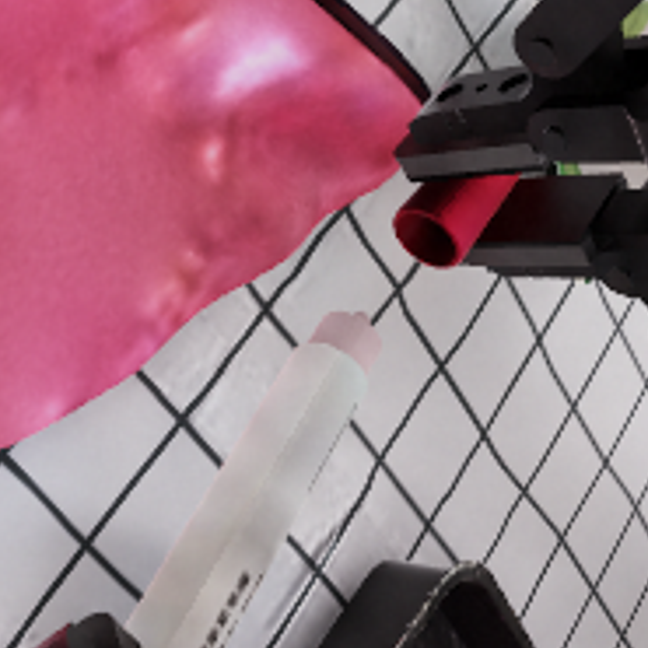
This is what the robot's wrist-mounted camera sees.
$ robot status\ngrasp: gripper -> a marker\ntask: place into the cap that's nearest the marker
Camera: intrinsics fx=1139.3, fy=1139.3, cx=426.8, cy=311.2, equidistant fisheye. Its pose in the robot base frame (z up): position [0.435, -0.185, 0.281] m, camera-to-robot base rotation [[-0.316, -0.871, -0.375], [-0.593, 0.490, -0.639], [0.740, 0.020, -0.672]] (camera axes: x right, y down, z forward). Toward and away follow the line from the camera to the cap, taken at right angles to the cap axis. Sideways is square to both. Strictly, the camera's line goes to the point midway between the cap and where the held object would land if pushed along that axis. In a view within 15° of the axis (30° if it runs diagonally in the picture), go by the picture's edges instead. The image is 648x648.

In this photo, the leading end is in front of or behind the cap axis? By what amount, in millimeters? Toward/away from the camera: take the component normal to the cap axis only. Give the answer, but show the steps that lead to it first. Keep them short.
Leading end at (363, 313), cap at (425, 240)
Gap along the axis ≈ 24.1 mm
Pushed straight in, it lands at (428, 232)
Its miss has a component of 8.1 px toward the viewer
Scale that way ≈ 2.88 px/mm
Offset = 8.1 / 2.88 = 2.8 mm
Final answer: 2.8 mm in front
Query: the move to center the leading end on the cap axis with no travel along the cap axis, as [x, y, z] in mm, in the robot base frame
[-2.0, -0.5, -2.0]
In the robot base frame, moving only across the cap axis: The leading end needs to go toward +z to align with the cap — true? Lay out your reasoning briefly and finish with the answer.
Move to the right ≈ 0.5 mm, along [-0.80, -0.19, 0.56]
Move away from the viewer ≈ 2.8 mm, along [-0.55, -0.13, -0.83]
z: 0.5 × 0.56 + 2.8 × -0.83 = -2.0 mm
Final answer: no
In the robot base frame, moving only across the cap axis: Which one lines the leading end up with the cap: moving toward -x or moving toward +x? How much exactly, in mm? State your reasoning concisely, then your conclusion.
Move to the right ≈ 0.5 mm, along [-0.80, -0.19, 0.56]
Move away from the viewer ≈ 2.8 mm, along [-0.55, -0.13, -0.83]
x: 0.5 × -0.8 + 2.8 × -0.55 = -1.9 mm
Final answer: 1.9 mm -x
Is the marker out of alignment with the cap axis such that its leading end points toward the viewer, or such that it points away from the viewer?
away
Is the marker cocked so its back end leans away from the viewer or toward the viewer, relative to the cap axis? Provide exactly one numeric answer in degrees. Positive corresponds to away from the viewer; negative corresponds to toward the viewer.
-9
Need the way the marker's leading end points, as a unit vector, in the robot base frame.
[0.23, -0.96, -0.18]
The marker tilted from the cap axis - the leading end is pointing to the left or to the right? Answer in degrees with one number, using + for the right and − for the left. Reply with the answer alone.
-6
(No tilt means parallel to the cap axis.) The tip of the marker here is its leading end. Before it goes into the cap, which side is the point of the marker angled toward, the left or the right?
It's angled toward the left.
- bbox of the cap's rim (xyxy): [396, 213, 455, 266]
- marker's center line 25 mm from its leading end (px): (307, 410)
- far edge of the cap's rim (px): (413, 255)
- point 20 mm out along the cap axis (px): (372, 307)
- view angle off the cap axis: 55 degrees
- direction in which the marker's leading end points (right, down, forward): [0.36, -0.67, 0.65]
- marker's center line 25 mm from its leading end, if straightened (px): (288, 409)
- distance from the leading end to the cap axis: 2.9 mm
